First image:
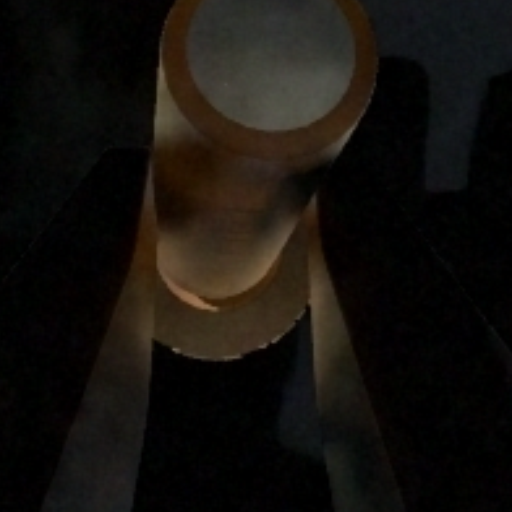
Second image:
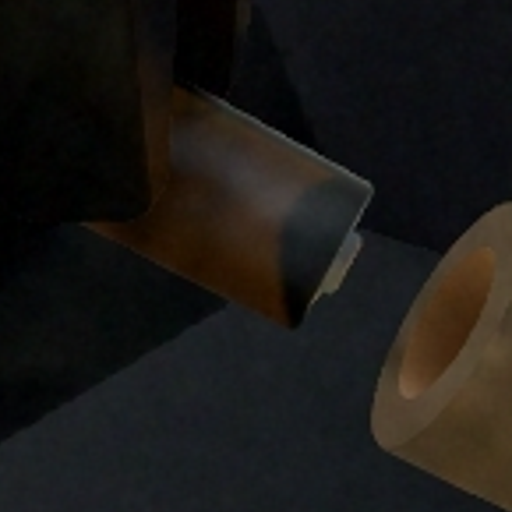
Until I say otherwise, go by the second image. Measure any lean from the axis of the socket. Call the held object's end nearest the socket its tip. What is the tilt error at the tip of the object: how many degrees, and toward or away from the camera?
11° toward the camera
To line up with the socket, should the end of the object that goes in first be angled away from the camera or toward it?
away
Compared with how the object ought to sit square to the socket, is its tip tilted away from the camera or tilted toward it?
Toward it
